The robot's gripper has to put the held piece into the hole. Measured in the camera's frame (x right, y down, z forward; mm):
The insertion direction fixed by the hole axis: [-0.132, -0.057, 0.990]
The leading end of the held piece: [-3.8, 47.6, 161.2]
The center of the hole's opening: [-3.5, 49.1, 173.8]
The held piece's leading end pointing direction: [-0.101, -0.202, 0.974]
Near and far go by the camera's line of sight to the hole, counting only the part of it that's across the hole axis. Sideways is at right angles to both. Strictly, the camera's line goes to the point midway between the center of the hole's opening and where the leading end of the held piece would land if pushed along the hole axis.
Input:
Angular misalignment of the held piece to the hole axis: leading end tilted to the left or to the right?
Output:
right

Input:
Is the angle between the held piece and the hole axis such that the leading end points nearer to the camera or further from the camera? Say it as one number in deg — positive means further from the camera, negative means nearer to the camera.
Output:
-8

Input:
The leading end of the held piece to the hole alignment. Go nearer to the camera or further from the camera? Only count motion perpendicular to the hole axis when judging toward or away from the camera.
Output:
further

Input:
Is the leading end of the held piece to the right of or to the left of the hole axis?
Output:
left
